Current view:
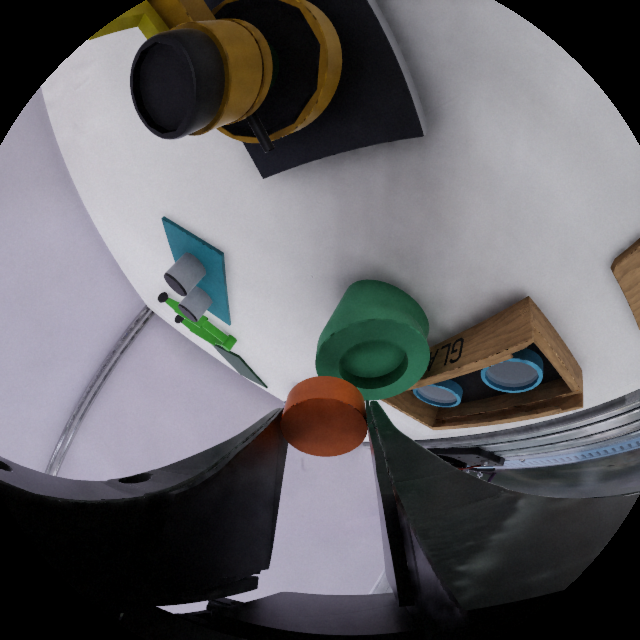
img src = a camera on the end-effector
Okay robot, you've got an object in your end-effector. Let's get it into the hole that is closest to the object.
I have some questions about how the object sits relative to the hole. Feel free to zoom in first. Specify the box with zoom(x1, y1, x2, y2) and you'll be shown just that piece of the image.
zoom(190, 190, 490, 490)
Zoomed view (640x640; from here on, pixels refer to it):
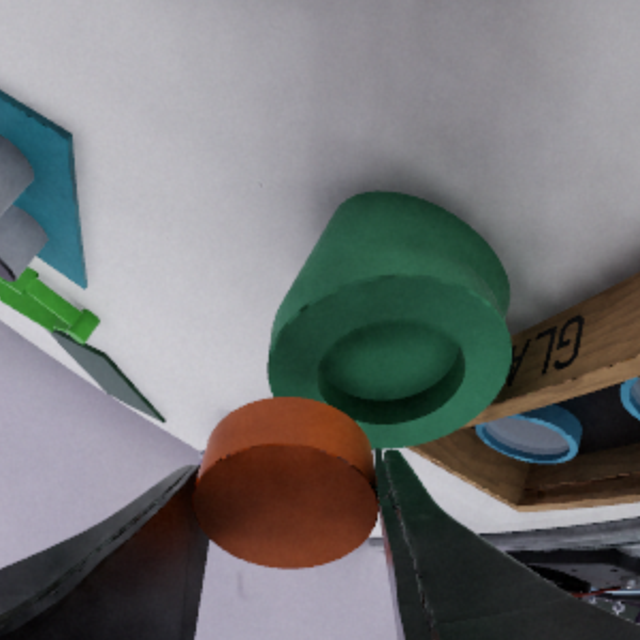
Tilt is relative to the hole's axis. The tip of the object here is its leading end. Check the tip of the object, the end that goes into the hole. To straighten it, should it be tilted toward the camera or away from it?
Toward the camera
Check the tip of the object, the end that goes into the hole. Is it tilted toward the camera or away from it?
Away from it
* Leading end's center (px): (288, 464)
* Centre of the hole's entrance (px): (391, 377)
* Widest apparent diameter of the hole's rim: 150 px
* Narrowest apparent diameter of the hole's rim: 103 px
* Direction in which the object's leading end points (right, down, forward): [0.07, -0.37, 0.93]
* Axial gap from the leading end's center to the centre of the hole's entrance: 27.3 mm
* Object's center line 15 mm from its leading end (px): (284, 514)
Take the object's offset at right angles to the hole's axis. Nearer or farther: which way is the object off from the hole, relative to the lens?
Nearer
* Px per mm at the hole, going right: 4.0
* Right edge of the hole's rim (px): (465, 373)
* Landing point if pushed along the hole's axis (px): (294, 373)
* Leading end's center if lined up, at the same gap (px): (401, 467)
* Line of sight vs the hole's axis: 47°
